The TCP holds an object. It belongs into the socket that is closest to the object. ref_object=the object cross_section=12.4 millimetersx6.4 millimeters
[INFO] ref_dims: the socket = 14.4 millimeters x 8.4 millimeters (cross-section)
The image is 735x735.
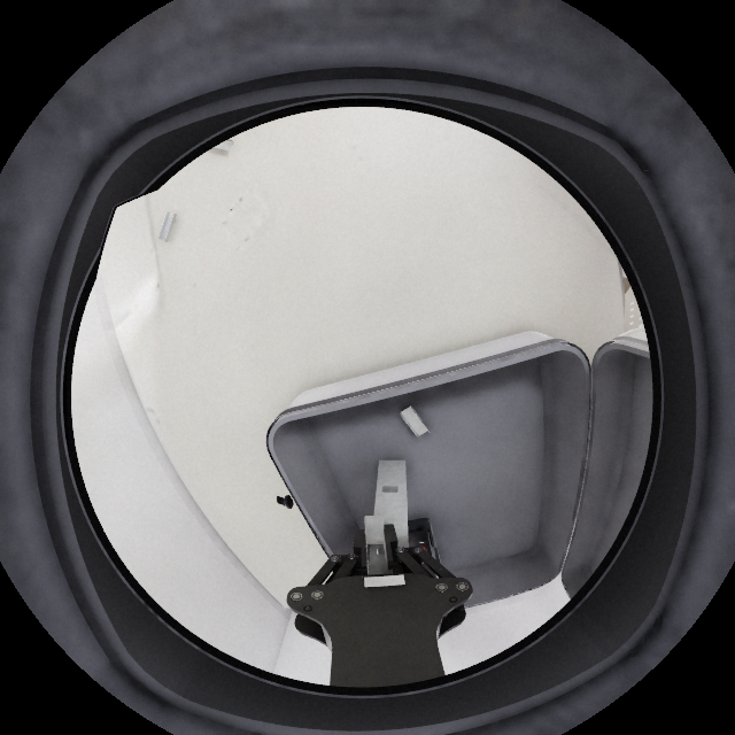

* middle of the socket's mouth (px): x=387, y=549
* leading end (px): x=375, y=547
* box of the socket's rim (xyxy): [376, 545, 397, 554]
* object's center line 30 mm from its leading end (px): x=374, y=520
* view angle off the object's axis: 36.6°
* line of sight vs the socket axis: 36.0°
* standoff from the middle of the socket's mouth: 1.8 mm
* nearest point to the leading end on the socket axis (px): x=387, y=548
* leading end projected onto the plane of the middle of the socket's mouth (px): x=375, y=548

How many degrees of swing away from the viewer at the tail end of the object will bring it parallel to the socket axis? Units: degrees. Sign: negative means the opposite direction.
0.0

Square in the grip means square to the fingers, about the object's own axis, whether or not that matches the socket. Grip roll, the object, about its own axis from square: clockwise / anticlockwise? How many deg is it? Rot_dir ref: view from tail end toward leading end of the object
clockwise, 5.5°

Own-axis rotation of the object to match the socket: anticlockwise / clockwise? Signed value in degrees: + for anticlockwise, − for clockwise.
-1.6
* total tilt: 0.2°
